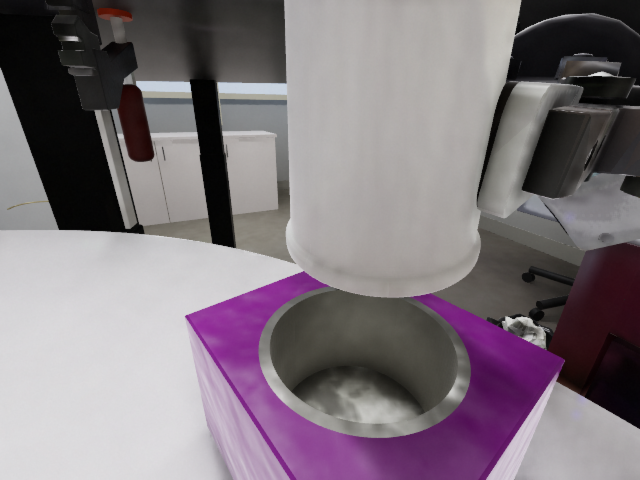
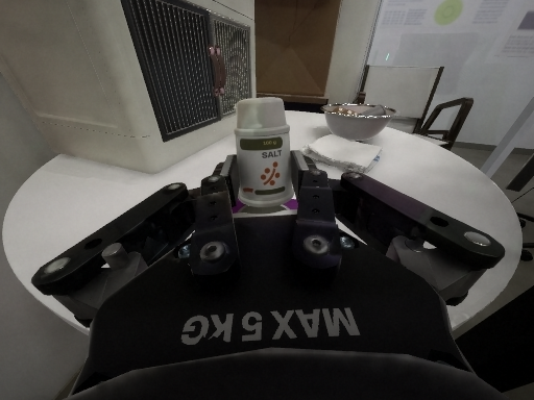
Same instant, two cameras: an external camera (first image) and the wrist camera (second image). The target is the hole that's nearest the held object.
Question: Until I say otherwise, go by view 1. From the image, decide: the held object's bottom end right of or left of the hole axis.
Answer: right
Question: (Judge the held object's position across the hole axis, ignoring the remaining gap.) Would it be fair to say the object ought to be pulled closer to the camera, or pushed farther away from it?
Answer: pulled
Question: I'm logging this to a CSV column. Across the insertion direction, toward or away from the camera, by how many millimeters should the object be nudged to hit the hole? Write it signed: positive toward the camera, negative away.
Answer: 3.6
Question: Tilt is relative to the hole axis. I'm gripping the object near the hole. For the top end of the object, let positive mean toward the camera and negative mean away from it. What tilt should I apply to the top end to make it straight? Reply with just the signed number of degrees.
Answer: -10
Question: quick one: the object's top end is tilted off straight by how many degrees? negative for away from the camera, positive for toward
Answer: +10°
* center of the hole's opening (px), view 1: (360, 338)
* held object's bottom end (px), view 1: (377, 238)
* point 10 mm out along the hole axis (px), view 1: (363, 308)
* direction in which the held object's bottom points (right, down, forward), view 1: [0.05, 0.84, 0.54]
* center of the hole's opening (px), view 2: (265, 218)
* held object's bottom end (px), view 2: (266, 194)
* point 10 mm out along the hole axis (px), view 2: (265, 209)
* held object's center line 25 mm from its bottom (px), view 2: (264, 164)
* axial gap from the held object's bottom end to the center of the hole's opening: 28.6 mm
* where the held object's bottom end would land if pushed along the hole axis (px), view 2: (265, 221)
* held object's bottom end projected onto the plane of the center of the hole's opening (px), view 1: (369, 330)
